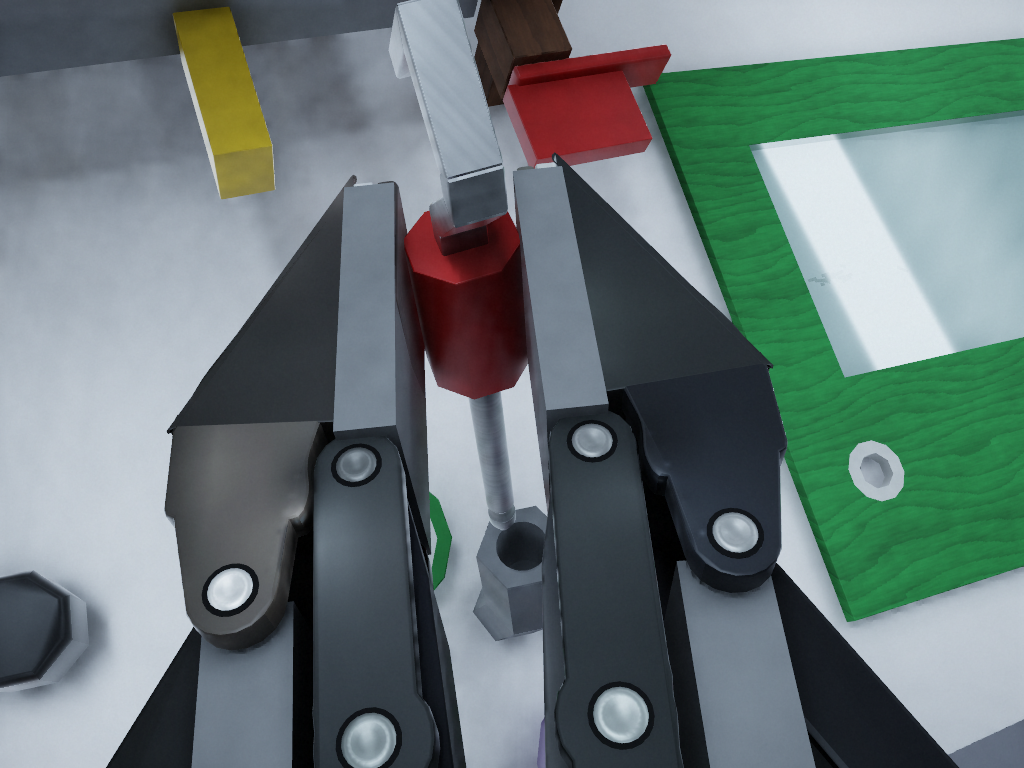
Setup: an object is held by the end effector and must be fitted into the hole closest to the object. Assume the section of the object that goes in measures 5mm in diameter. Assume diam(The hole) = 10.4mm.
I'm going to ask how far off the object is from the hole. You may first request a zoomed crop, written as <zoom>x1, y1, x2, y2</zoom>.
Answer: <zoom>410, 440, 600, 630</zoom>
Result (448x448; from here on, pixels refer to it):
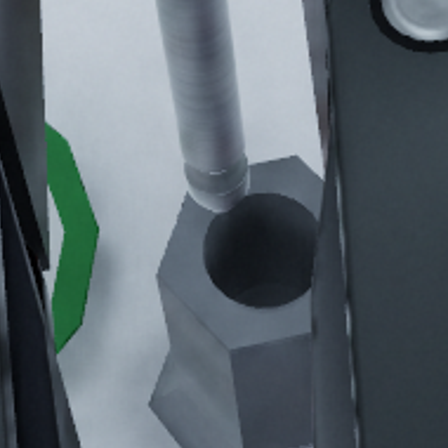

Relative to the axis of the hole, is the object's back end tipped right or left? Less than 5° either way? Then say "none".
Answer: none

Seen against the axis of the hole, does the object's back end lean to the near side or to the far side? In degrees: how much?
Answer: Far side, 4°
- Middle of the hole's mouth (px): (264,249)
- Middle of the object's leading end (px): (221,202)
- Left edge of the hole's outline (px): (202,256)
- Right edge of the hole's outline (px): (325,242)
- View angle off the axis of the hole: 23°
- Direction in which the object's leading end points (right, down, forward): [0.06, 0.61, 0.79]
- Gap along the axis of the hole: 11.0 mm
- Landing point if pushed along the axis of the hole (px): (228,256)
